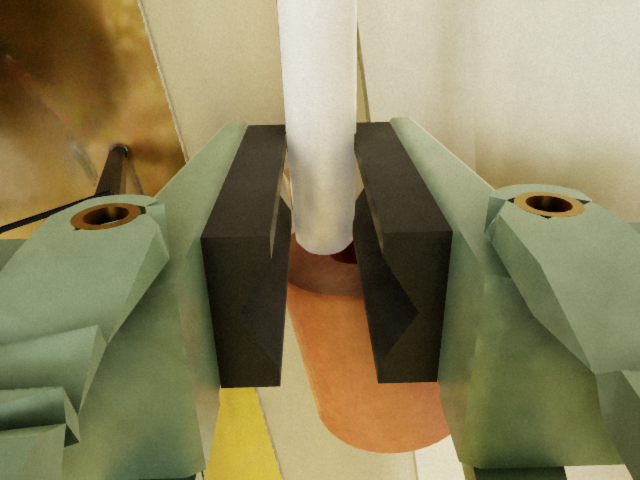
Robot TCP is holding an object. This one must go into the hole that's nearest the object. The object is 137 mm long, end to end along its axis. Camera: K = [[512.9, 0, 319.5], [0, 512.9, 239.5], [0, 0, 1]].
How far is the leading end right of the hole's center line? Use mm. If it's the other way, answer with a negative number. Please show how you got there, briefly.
Leading end at (325, 241), hole at (366, 241)
Gap along the axis ≈ 2.0 mm
Pushed straight in, it lands at (327, 249)
Its miss has a component of 40.0 px left
Scale that way ≈ 4.76 px/mm
Offset = 40.0 / 4.76 = 8.4 mm
Answer: -8.4
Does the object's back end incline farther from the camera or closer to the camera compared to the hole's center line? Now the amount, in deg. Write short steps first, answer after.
If it were straight, the object would be seen about 62° from end-on
It's seen about 57° from end-on
Its back end leans 62 - 57 = 5° closer to the camera, so its leading end points farther from the camera
Answer: Closer, 5 degrees
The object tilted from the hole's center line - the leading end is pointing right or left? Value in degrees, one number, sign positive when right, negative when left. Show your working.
Leading end at (325, 241)
30 mm back along its center line: (320, 99)
If it were straight, that would be at (292, 99)
The difference has a component of 27.3 px right
At about 5.57 px/mm, that's 27.3 / 5.57 = 4.9 mm
Its back end leans asin(4.9 / 30) = 9° that way, so its leading end points left
Answer: -9
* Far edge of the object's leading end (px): (323, 226)
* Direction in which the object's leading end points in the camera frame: [0.04, 0.84, 0.54]
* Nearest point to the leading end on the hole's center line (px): (364, 233)
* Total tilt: 11 degrees
